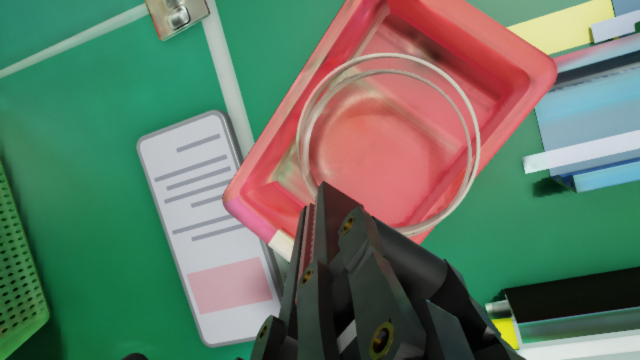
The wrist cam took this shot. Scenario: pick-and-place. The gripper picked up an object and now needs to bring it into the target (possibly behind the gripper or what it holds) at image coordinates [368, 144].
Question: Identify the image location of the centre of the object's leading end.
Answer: [384, 152]
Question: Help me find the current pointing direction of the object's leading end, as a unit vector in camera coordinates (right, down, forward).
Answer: [0.32, -0.19, 0.93]
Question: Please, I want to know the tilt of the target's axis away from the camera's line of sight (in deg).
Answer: 9 deg
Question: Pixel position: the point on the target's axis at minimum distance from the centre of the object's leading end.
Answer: [364, 145]
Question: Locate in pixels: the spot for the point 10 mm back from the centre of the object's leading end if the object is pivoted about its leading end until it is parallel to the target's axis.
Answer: [382, 154]
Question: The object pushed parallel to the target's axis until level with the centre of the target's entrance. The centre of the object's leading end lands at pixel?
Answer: [387, 150]
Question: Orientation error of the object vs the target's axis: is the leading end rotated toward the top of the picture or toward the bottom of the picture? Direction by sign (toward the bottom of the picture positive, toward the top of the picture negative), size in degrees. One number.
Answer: -3
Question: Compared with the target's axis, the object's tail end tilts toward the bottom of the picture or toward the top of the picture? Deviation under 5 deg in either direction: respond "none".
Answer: none
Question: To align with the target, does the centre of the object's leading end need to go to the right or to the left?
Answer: left
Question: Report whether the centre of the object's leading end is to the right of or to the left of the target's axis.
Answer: right
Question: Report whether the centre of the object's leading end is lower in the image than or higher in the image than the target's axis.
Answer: lower
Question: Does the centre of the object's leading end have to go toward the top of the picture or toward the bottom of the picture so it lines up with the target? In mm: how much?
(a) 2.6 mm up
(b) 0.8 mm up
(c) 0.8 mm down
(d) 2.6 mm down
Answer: a
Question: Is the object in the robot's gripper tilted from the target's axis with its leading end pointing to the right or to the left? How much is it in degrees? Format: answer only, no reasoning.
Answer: right, 3 deg
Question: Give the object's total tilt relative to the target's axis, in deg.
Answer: 4 deg
